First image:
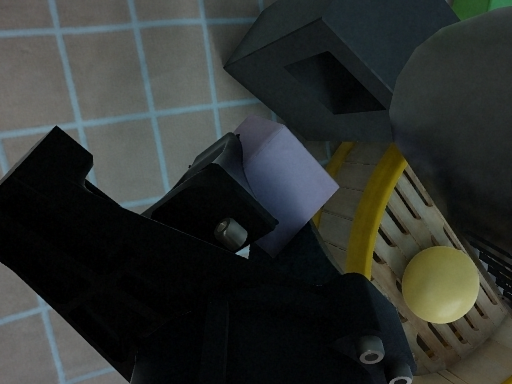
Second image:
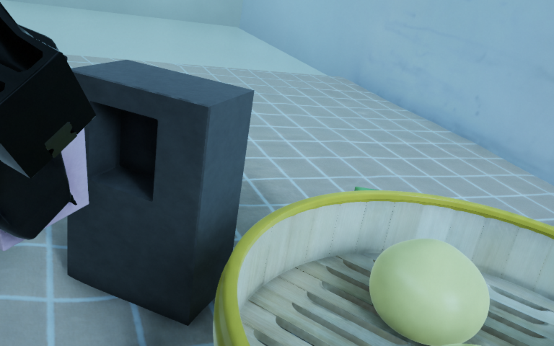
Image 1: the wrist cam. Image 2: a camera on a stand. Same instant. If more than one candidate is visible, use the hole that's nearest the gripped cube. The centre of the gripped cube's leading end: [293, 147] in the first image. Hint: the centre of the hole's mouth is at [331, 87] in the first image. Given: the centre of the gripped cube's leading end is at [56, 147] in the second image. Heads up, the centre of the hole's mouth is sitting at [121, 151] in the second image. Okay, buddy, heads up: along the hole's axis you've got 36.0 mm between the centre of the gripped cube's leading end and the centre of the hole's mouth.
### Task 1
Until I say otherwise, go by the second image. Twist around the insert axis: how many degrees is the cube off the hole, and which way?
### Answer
4°, clockwise
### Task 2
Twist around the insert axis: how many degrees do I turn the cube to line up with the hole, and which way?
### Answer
4°, counterclockwise
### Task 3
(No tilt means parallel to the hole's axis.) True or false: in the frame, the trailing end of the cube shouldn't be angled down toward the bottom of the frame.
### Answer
True
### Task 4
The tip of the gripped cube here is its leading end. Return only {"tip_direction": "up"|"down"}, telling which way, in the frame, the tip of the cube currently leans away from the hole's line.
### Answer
{"tip_direction": "up"}
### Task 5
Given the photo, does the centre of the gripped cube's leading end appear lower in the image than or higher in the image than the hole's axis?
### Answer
higher
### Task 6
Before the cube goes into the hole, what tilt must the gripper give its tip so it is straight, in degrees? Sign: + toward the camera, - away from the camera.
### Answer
-10°
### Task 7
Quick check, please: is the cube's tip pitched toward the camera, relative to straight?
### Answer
Yes
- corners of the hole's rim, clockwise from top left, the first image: [282, 66], [328, 50], [387, 109], [334, 114]
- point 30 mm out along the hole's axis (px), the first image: [296, 141]
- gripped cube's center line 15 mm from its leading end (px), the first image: [269, 173]
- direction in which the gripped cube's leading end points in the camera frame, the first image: [0.68, -0.74, 0.04]
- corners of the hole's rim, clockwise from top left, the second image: [89, 100], [158, 119], [152, 201], [88, 180]
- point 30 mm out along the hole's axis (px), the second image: [75, 170]
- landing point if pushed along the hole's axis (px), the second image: [114, 128]
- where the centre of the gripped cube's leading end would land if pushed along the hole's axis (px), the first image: [338, 78]
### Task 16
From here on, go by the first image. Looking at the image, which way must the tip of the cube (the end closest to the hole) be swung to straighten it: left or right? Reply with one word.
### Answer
left
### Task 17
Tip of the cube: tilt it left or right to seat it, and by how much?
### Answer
Left by 9°
